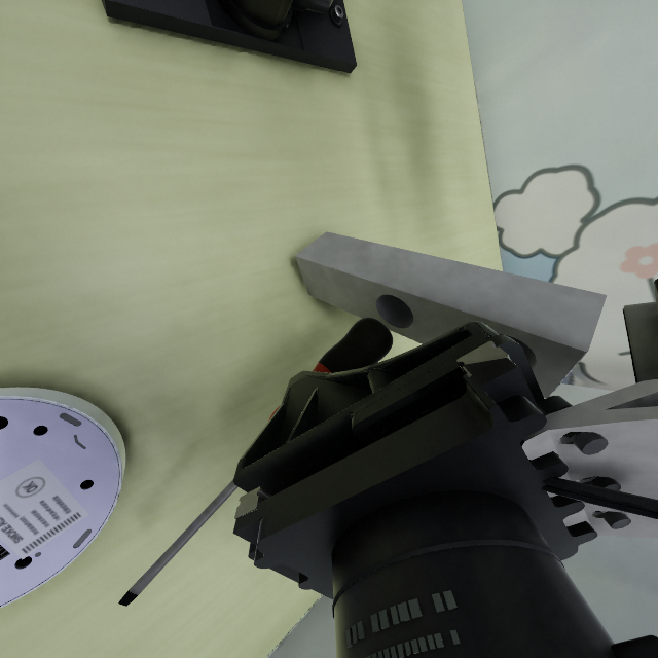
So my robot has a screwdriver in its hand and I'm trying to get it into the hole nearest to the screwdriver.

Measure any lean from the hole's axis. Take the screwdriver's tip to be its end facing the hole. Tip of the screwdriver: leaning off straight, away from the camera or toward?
Toward
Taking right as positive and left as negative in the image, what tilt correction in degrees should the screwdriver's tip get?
-1.7°
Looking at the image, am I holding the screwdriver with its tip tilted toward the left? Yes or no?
No
